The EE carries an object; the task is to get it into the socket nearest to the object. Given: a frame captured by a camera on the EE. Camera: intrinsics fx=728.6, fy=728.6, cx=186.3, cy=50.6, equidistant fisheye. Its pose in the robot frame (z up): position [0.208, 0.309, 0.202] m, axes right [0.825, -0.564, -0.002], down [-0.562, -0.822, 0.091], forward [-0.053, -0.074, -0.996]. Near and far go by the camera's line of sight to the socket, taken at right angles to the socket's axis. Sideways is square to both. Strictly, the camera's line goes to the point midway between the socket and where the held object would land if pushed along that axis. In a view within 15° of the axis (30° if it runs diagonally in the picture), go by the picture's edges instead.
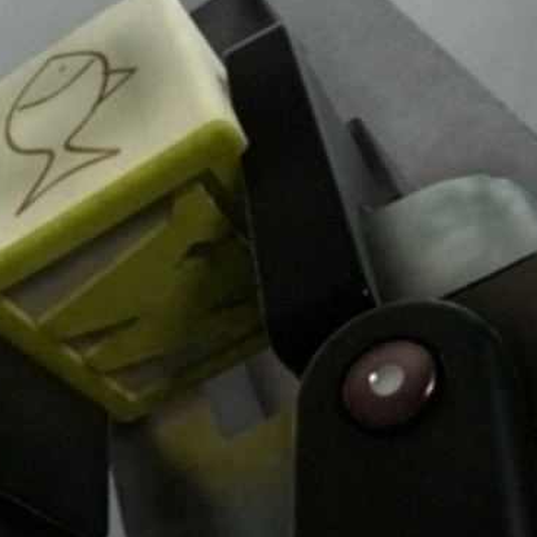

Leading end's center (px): [206, 273]
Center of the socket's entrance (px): [300, 264]
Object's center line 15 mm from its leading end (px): [140, 200]
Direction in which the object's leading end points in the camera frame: [0.50, 0.71, 0.50]
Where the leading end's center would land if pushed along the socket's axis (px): [214, 281]
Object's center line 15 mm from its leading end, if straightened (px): [139, 203]
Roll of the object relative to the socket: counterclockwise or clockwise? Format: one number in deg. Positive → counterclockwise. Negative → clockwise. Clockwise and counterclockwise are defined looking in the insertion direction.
-1
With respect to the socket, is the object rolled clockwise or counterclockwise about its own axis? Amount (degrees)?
1 degree clockwise
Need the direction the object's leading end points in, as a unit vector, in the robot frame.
[-0.02, -0.90, -0.43]
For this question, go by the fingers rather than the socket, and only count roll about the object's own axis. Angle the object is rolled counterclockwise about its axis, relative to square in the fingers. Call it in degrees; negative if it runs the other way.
8
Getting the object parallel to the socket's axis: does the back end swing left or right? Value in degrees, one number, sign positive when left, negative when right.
1
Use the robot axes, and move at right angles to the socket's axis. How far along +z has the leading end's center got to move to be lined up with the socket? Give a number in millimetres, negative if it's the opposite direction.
4.5
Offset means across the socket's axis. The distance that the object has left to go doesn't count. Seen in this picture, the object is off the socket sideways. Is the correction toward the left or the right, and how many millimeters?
Toward the right, 9.0 mm
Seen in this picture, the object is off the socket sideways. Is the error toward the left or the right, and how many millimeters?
Toward the left, 9.0 mm
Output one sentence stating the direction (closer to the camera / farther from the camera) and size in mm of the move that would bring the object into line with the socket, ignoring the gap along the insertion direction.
Move it 7.0 mm closer to the camera.
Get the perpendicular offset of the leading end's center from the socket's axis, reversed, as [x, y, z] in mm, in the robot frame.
[10.3, -2.2, 4.5]
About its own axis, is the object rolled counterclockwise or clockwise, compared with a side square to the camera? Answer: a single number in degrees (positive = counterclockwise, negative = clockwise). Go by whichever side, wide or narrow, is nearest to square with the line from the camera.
-18
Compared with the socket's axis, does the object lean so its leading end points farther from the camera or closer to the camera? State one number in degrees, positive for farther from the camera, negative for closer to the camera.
-1
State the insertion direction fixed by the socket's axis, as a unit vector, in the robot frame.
[0.00, -0.90, -0.45]
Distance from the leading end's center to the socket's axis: 11.5 mm
